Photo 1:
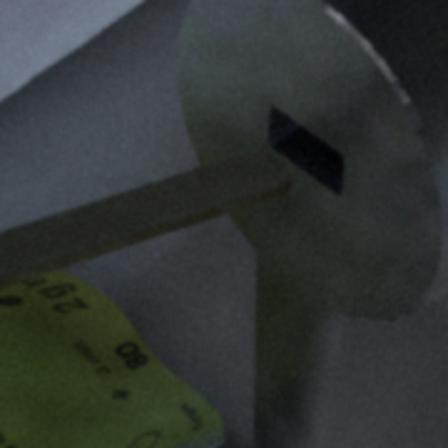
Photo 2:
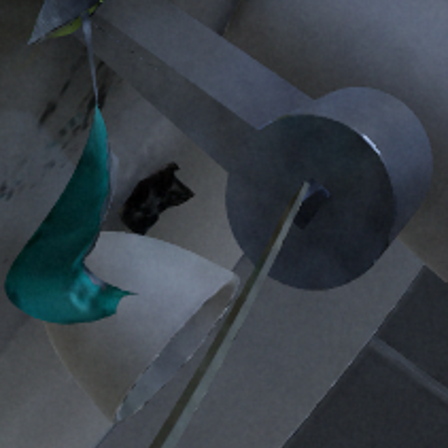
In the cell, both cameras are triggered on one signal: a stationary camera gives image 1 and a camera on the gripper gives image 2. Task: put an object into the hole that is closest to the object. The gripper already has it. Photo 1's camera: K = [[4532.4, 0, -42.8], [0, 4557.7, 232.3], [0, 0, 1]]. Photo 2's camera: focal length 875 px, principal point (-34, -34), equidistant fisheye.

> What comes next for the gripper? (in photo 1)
Tilt the object's tail end 11° down in the image and 5° away from the camera, pivoting on its leading end. Shift the object 3 mm towards the camera. Then push it straight in.
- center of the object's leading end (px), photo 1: (279, 168)
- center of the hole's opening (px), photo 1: (305, 150)
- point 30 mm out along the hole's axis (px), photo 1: (70, 295)
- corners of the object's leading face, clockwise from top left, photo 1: (261, 146), (300, 179), (297, 190), (259, 156)
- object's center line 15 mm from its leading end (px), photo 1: (157, 208)
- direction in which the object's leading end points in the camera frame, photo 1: [0.80, -0.26, 0.54]
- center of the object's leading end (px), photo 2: (299, 192)
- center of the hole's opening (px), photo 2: (307, 204)
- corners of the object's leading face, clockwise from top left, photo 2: (306, 178), (310, 182), (293, 205), (289, 201)
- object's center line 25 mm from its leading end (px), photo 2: (280, 232)
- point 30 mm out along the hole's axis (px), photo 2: (249, 247)
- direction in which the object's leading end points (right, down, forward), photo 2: [0.48, -0.03, 0.87]
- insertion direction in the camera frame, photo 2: [0.65, -0.01, 0.76]
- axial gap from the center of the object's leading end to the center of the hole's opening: 2 mm
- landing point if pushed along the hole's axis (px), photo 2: (302, 190)
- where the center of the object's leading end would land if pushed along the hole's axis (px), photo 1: (291, 160)

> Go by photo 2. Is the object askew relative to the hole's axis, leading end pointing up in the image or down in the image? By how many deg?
1° up
